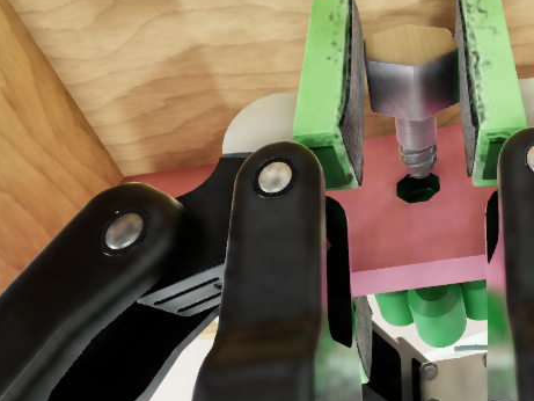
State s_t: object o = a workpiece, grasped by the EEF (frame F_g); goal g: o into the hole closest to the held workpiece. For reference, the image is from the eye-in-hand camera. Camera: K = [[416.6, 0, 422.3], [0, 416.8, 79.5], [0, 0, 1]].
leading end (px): [419, 172]
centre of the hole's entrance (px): [417, 184]
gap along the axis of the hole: 2 mm
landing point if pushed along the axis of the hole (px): [421, 179]
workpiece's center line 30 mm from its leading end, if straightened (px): [397, 70]

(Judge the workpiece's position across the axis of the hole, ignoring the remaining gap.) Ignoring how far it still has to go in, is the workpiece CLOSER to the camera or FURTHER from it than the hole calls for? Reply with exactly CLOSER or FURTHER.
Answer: FURTHER

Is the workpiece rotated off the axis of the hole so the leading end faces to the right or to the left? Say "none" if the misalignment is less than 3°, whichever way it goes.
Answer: left

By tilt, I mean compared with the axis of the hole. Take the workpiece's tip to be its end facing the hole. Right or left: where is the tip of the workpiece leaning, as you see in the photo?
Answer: left

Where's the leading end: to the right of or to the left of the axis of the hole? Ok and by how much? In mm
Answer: right, 1 mm

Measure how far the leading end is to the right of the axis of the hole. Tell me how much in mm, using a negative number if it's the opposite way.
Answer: +1
